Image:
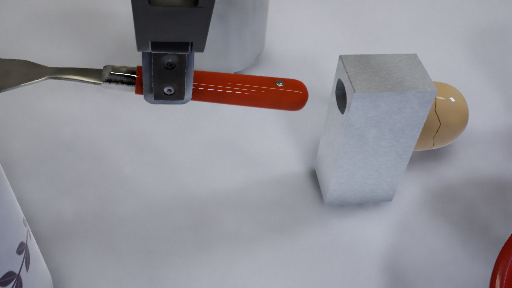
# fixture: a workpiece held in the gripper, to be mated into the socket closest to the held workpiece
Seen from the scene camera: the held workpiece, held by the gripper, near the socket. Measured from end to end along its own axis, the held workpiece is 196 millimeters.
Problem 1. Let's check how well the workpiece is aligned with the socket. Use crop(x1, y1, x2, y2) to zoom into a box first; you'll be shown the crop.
crop(170, 0, 400, 230)
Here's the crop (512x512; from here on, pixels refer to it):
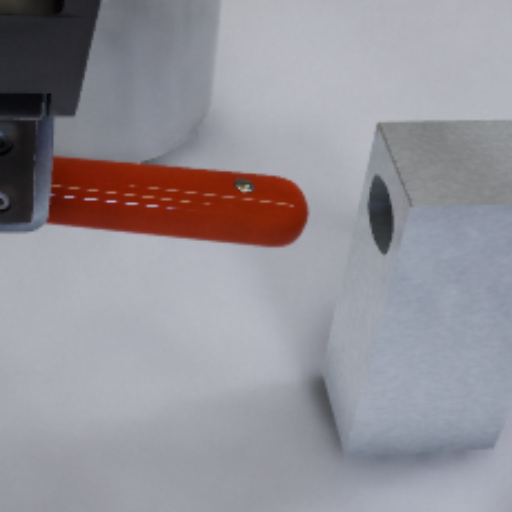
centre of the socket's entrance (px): (380, 214)
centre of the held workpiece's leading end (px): (305, 214)
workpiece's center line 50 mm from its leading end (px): (92, 195)
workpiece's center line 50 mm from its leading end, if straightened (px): (89, 220)
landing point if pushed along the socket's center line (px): (378, 212)
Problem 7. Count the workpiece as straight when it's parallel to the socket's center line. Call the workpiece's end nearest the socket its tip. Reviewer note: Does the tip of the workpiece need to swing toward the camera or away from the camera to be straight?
The tip needs to swing 6° toward the camera.
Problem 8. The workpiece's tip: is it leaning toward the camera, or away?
away
